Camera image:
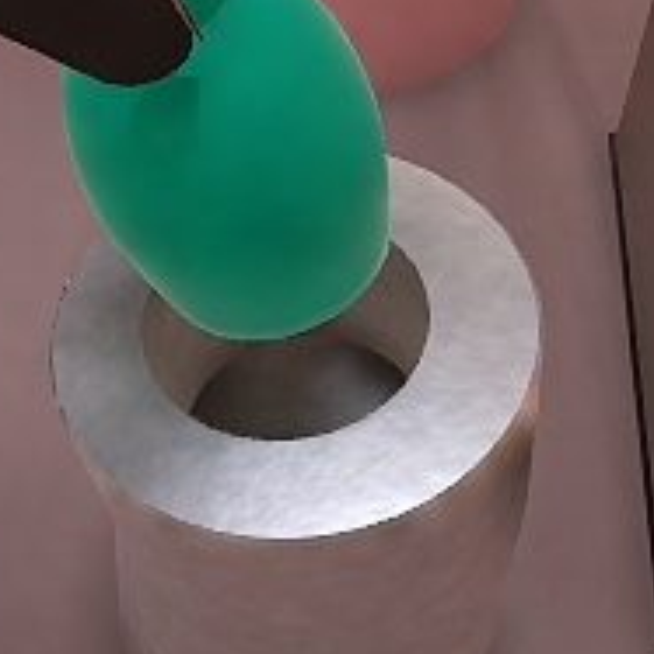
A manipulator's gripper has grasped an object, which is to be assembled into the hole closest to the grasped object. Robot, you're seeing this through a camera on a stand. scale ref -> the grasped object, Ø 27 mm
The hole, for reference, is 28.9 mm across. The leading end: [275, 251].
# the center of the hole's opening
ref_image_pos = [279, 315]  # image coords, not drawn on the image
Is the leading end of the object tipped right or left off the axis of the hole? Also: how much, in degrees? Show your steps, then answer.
Leading end at [275, 251]
20 mm back along its center line: [212, 114]
If it were straight, that would be at [248, 108]
The difference has a component of 35.9 px left
At about 11.5 px/mm, that's 35.9 / 11.5 = 3.1 mm
Its tail end leans asin(3.1 / 20) = 9° that way, so its leading end points right
Final answer: 9° right
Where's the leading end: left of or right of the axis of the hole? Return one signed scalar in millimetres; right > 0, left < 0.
0.9
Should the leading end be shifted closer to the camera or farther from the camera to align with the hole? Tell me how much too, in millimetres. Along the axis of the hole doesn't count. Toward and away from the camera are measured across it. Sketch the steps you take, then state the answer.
Leading end at [275, 251], hole at [279, 315]
Gap along the axis ≈ 4.5 mm
Pushed straight in, it lands at [281, 278]
Its miss has a component of 36.2 px farther from the camera
Scale that way ≈ 7.73 px/mm
Offset = 36.2 / 7.73 = 4.7 mm
Final answer: 4.7 mm closer
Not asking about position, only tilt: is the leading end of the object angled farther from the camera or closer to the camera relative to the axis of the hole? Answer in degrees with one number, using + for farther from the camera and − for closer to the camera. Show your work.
If it were straight, the object would be seen about 40° from end-on
It's seen about 42° from end-on
Its tail end leans 42 - 40 = 2° farther from the camera, so its leading end points closer to the camera
Final answer: -2
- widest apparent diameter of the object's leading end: 234 px
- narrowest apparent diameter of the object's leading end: 172 px
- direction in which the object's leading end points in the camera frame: [0.42, 0.61, 0.67]
